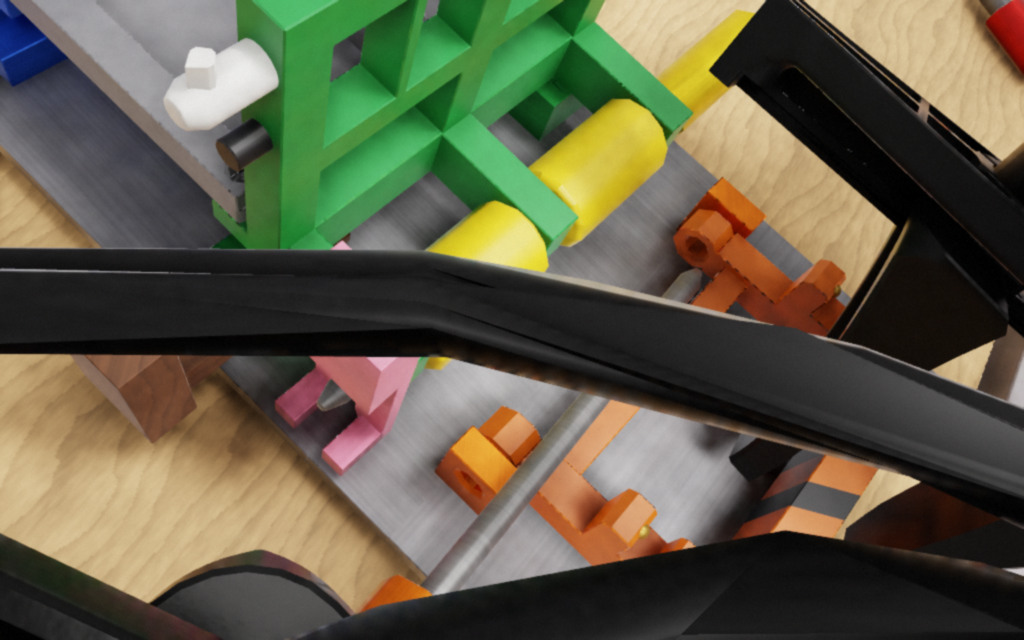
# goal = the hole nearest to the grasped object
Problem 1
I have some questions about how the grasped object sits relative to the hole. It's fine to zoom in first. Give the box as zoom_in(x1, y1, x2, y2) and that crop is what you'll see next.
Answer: zoom_in(640, 190, 780, 330)
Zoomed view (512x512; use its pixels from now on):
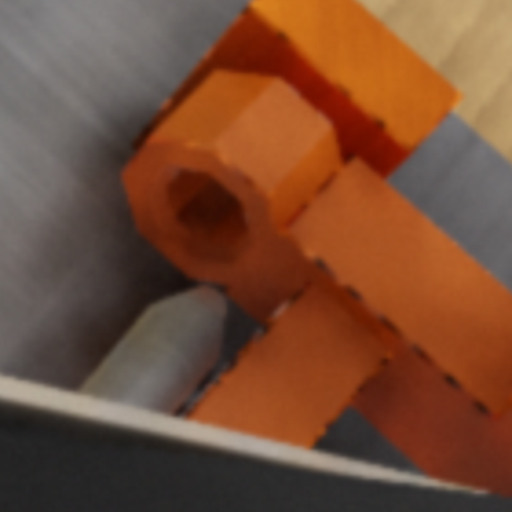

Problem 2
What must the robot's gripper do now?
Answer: Swing the grasped object's rear end 2° to the left and 12° away from the viewer, pivoting on its leading end. Shift the grasped object 0.0048 m to the left and 0.0028 m away from the viewer. Then slide it straight in.

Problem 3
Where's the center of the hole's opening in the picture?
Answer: (199, 214)

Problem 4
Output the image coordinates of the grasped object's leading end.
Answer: (210, 300)

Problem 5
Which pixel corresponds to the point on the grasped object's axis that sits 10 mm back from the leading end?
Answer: (150, 373)

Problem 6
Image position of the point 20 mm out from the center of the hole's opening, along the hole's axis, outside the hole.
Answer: (42, 376)

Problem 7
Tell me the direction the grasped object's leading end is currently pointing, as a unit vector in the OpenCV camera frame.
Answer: [0.56, -0.54, 0.63]

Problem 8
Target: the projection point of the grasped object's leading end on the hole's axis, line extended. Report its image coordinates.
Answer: (143, 272)

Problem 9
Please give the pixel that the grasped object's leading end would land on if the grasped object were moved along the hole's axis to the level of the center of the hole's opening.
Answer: (266, 240)
